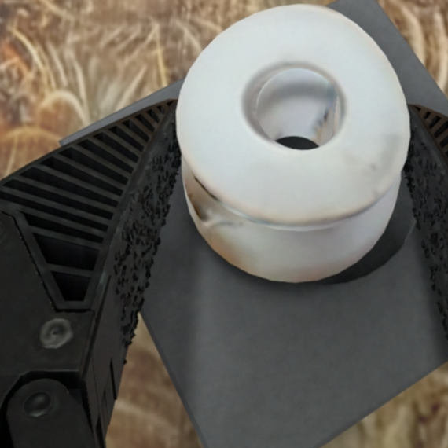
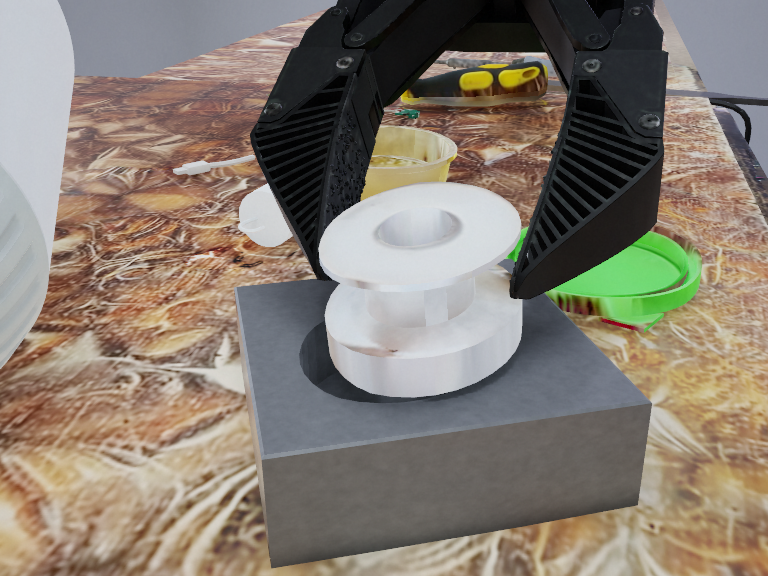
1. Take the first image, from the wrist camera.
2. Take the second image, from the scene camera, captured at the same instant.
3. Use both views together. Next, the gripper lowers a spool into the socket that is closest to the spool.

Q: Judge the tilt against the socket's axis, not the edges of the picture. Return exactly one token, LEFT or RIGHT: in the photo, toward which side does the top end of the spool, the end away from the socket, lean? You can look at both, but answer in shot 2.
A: LEFT
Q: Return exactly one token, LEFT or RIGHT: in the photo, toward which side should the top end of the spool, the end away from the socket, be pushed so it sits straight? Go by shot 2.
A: RIGHT
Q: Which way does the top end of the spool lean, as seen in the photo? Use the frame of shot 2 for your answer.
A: Left
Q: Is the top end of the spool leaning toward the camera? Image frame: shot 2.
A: Yes
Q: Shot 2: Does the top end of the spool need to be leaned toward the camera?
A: No
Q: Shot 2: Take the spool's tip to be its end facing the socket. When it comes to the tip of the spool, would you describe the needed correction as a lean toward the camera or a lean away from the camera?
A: Toward
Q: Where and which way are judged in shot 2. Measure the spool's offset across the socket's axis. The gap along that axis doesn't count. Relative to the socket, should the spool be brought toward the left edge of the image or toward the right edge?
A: It should be brought toward the left edge.
